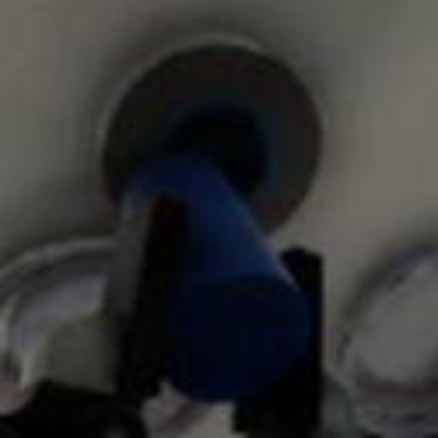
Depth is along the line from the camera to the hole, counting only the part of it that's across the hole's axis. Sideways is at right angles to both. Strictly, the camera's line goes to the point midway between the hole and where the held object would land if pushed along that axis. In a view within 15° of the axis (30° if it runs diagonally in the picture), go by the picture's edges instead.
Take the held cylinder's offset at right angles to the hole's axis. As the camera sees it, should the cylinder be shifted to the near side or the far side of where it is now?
the near side
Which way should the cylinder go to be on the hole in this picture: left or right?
right
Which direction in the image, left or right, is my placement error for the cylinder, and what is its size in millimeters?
Left, 15 mm
